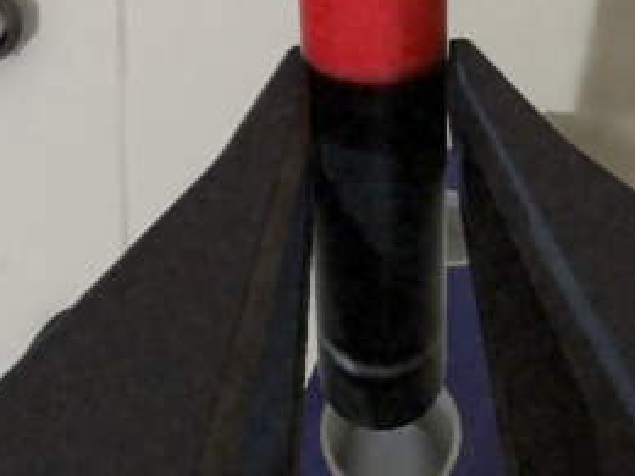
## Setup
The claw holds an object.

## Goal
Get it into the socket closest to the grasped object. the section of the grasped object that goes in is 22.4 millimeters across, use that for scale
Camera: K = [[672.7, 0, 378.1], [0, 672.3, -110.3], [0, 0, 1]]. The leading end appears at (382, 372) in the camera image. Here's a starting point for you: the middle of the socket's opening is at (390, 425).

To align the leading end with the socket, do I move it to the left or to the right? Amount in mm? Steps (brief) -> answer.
Leading end at (382, 372), socket at (390, 425)
Gap along the axis ≈ 15.1 mm
Pushed straight in, it lands at (382, 436)
Its miss has a component of 8.1 px to the left
Scale that way ≈ 5.38 px/mm
Offset = 8.1 / 5.38 = 1.5 mm
So: Right, 1.5 mm
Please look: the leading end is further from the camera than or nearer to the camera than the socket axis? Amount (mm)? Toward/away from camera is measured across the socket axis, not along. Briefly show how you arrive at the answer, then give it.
Leading end at (382, 372), socket at (390, 425)
Gap along the axis ≈ 15.1 mm
Pushed straight in, it lands at (382, 436)
Its miss has a component of 11.0 px nearer to the camera
Scale that way ≈ 5.59 px/mm
Offset = 11.0 / 5.59 = 2.0 mm
So: Nearer, 2.0 mm
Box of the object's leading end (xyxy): [320, 319, 443, 436]
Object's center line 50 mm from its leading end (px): (375, 127)
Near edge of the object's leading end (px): (381, 437)
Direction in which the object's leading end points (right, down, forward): [0.02, 0.97, 0.26]
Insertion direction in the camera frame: [0.00, 0.96, 0.26]
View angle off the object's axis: 40°
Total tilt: 1°
